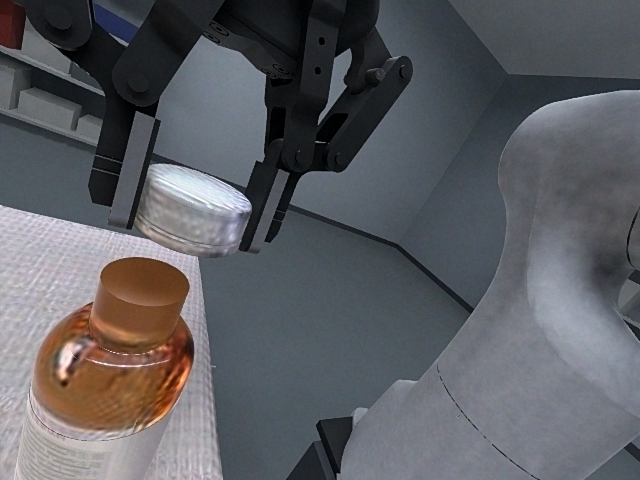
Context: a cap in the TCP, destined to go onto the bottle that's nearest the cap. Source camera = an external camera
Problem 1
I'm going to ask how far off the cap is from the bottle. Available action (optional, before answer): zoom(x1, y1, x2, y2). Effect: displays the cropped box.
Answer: zoom(0, 110, 250, 360)
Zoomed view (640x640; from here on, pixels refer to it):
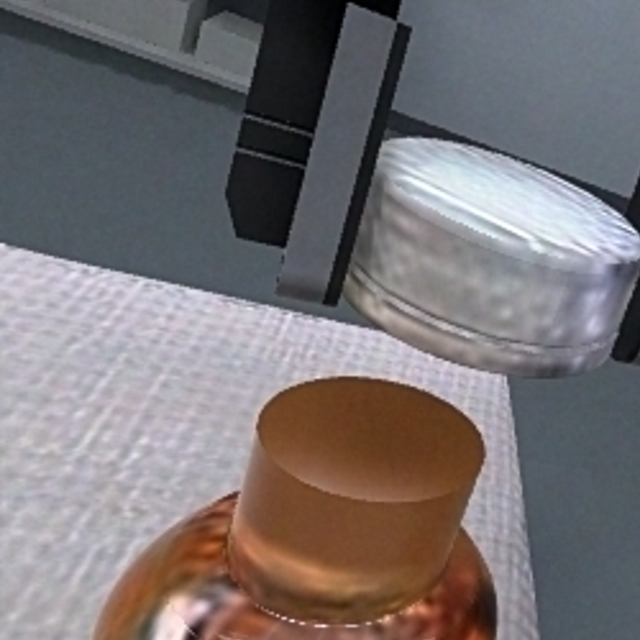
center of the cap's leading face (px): [484, 305]
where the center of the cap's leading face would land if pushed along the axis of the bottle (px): [425, 459]
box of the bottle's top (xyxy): [256, 376, 486, 502]
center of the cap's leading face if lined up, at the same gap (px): [436, 278]
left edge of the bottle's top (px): [262, 406]
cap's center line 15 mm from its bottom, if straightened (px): [517, 221]
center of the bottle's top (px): [380, 434]
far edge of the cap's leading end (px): [498, 259]
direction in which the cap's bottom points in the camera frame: [-0.45, 0.84, 0.29]
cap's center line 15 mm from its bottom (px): [516, 221]
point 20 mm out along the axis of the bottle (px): [416, 335]
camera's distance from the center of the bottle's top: 14.7 cm

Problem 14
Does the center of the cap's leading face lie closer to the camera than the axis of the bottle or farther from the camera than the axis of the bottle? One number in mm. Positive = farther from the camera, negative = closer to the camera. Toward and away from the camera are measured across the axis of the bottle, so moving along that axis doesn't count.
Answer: -4

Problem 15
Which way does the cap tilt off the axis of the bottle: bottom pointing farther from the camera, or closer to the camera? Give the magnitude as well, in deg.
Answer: 0°
